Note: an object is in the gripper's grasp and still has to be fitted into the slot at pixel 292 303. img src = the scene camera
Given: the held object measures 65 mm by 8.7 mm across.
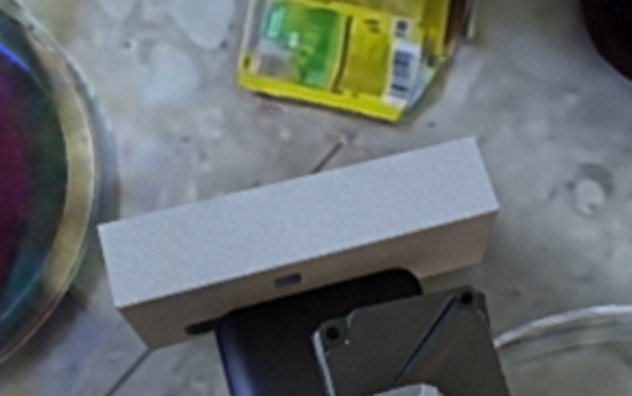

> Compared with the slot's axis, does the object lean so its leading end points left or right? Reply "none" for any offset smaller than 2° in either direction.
none

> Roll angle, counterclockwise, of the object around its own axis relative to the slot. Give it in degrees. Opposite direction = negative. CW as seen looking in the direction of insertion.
-1

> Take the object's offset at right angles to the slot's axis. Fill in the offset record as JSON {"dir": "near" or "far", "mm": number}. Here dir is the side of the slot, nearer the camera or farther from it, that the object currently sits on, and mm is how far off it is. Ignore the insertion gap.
{"dir": "near", "mm": 7}

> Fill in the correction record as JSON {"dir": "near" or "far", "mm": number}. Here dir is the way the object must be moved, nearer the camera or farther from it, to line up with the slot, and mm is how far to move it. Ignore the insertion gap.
{"dir": "far", "mm": 7}

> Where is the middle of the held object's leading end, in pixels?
(314, 290)

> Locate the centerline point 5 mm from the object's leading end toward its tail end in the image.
(318, 304)

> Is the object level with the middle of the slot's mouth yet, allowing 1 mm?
yes

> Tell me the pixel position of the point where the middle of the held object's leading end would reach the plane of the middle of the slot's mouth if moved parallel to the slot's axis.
(314, 289)

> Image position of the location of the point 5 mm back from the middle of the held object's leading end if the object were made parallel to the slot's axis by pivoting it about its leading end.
(318, 304)
